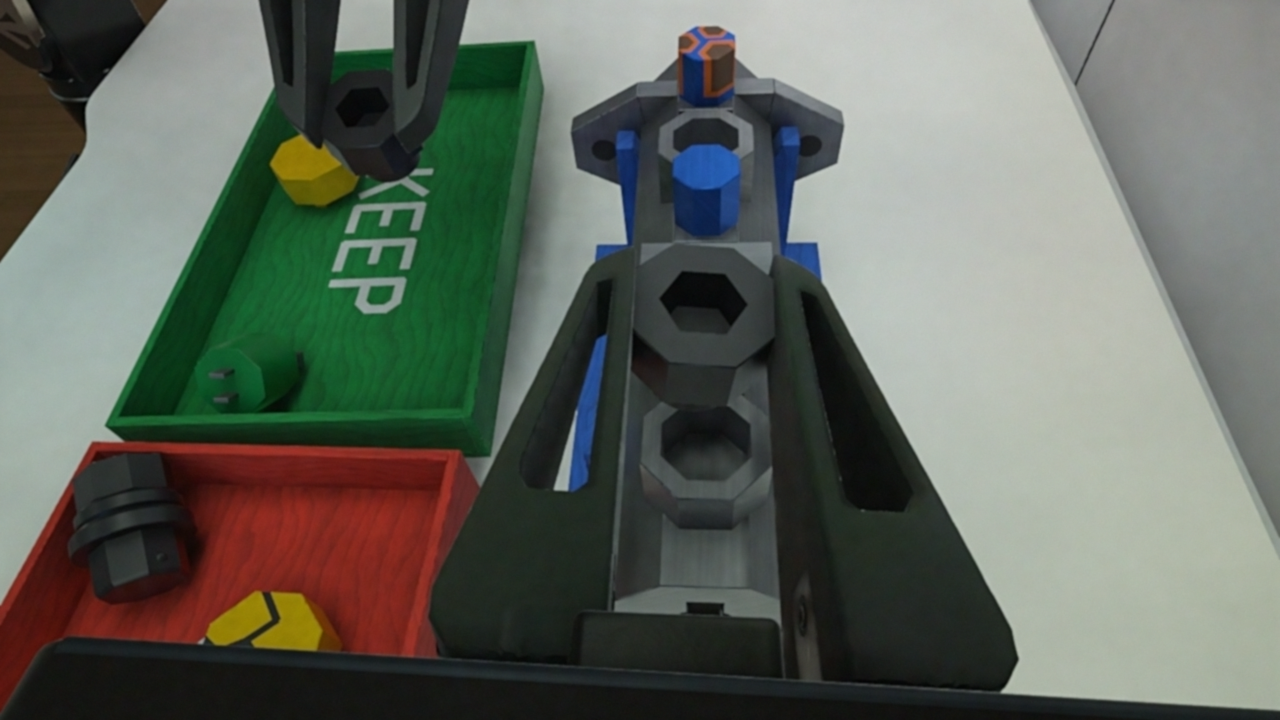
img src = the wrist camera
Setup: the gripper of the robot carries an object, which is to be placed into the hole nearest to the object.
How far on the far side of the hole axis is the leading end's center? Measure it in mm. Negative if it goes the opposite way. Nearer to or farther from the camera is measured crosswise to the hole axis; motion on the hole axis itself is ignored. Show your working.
Leading end at (690, 373), hole at (705, 439)
Gap along the axis ≈ 17.6 mm
Pushed straight in, it lands at (691, 422)
Its miss has a component of 17.6 px to the far side
Scale that way ≈ 4.31 px/mm
Offset = 17.6 / 4.31 = 4.1 mm
Answer: 4.1
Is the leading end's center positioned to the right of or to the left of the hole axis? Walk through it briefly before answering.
Leading end at (690, 373), hole at (705, 439)
Gap along the axis ≈ 17.6 mm
Pushed straight in, it lands at (691, 422)
Its miss has a component of 14.1 px left
Scale that way ≈ 4.97 px/mm
Offset = 14.1 / 4.97 = 2.8 mm
Answer: Left
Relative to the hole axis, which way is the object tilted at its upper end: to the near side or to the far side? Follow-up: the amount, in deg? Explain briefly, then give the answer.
Leading end at (690, 373)
20 mm back along its center line: (702, 305)
If it were straight, that would be at (689, 303)
The difference has a component of 1.8 px to the near side
At about 4.74 px/mm, that's 1.8 / 4.74 = 0.4 mm
Its upper end leans asin(0.4 / 20) = 1° that way, so its leading end points to the far side
Answer: Near side, 1°
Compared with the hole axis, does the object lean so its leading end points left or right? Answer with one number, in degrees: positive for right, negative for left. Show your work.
Leading end at (690, 373)
20 mm back along its center line: (702, 305)
If it were straight, that would be at (689, 303)
The difference has a component of 13.4 px right
At about 6.18 px/mm, that's 13.4 / 6.18 = 2.2 mm
Its upper end leans asin(2.2 / 20) = 6° that way, so its leading end points left
Answer: -6
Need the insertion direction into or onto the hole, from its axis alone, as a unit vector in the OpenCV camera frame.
[0.07, 0.58, 0.81]
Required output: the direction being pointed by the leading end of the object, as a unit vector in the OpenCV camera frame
[-0.04, 0.56, 0.83]
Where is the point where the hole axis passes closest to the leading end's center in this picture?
(706, 391)
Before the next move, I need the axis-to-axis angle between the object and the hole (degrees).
6°
